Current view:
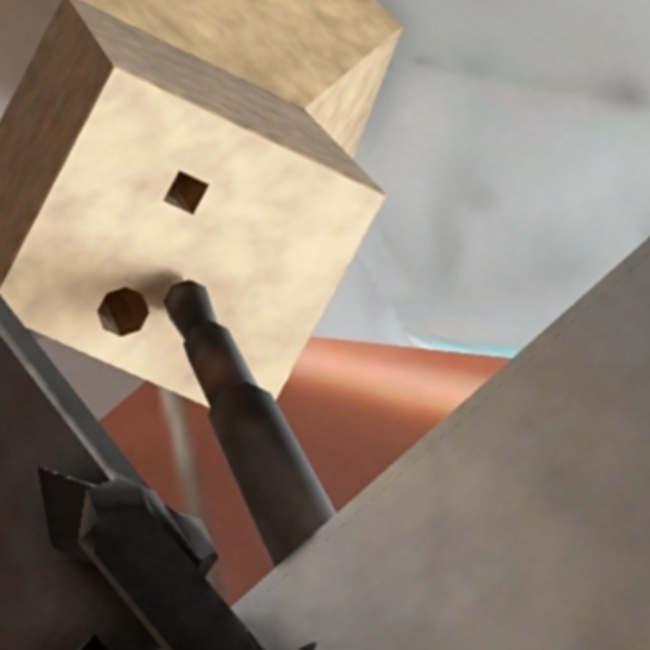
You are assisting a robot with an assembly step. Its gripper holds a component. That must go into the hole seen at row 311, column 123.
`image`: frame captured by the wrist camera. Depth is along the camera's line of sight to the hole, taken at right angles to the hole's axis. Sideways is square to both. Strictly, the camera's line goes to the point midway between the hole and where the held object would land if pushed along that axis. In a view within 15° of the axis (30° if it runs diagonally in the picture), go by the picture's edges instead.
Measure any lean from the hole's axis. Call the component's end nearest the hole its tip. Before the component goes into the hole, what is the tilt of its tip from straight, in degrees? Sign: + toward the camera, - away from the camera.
-2°
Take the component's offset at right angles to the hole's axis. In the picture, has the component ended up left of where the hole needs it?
No
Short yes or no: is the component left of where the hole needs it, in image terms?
No
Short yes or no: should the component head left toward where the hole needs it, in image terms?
Yes
